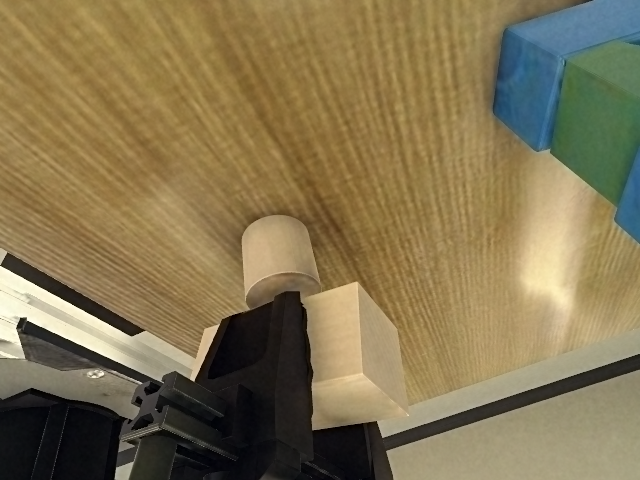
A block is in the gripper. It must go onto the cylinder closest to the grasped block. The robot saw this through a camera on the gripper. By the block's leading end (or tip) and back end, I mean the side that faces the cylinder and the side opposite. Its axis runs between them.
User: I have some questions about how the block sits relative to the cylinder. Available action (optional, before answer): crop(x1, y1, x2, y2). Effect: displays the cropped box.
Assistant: crop(110, 150, 440, 480)
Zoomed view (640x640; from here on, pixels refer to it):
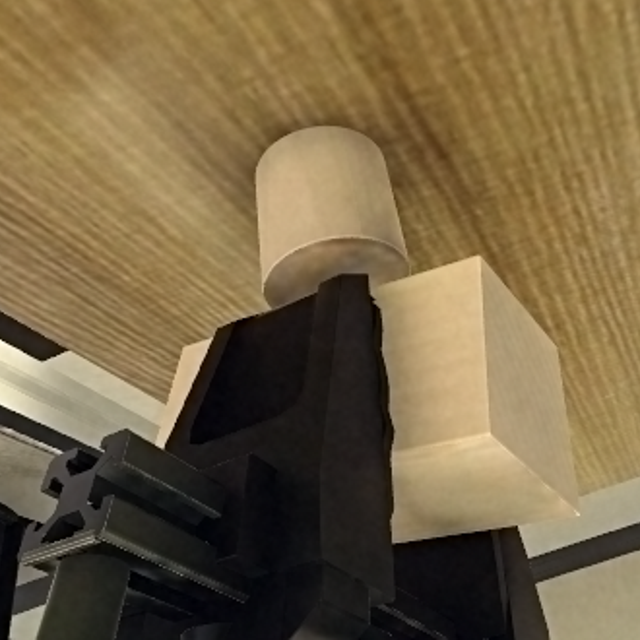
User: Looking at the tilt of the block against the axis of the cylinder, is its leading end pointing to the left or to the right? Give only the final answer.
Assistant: right
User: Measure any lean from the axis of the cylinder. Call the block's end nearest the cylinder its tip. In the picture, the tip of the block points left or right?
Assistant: right
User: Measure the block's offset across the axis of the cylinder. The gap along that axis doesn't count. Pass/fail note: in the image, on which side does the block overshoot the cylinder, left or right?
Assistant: Right
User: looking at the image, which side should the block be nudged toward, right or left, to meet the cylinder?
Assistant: left
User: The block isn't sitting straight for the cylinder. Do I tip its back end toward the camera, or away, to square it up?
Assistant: Away
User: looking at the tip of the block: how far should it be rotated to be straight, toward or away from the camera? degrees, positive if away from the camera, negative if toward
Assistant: -1.9°
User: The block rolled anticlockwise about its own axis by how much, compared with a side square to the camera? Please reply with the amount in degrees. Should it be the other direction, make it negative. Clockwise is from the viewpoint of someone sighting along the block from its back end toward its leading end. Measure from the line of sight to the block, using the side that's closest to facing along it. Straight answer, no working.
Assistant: 35.6
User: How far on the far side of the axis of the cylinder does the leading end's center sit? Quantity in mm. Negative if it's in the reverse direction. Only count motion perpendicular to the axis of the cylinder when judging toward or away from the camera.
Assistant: 0.1
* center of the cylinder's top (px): x=338, y=285
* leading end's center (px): x=365, y=345
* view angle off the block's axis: 58.7 deg
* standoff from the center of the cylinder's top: 14.0 mm
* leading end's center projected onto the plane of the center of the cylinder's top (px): x=355, y=283
